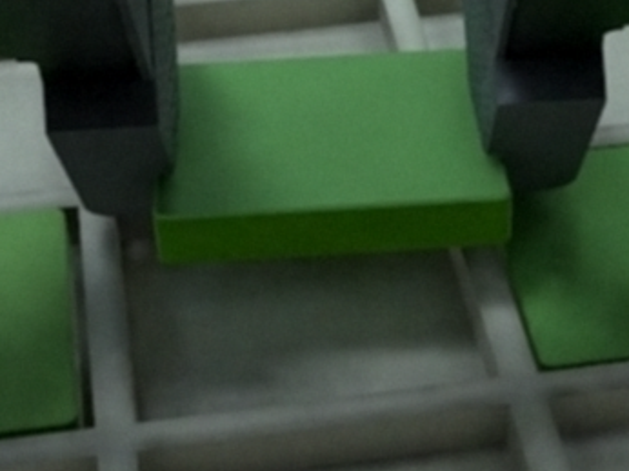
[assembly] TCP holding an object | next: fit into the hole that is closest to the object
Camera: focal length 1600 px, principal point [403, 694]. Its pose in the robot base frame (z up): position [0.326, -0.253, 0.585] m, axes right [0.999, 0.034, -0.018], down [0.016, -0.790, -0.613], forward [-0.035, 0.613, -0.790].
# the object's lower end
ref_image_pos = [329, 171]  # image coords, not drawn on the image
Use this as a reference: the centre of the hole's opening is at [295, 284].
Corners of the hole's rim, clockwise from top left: [111, 201], [436, 164], [502, 377], [131, 424]
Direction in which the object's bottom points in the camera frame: [0.03, 0.71, 0.70]
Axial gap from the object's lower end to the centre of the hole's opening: 3.5 mm
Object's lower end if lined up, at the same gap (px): [292, 246]
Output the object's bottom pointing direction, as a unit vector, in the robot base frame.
[0.01, -0.13, -0.99]
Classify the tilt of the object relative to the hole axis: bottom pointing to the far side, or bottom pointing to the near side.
Near side
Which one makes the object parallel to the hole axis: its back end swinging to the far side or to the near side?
Near side
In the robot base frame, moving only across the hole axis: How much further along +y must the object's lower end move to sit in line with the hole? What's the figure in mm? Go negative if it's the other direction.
-9.6
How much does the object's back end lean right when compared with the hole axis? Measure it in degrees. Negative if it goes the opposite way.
0.0
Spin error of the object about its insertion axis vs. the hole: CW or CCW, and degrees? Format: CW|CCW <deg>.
CW 5.4
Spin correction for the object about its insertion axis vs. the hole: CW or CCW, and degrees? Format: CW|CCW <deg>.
CCW 5.4
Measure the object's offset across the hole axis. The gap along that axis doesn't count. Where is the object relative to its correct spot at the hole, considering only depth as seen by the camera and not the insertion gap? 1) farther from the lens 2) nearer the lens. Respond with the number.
1
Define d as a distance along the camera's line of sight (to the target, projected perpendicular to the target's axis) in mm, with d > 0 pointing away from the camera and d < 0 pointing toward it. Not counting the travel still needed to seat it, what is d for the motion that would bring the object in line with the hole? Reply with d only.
-9.3
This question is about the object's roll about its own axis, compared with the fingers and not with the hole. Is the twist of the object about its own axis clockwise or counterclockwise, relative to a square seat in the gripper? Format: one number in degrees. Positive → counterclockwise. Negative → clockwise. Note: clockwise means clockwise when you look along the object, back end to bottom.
0.0
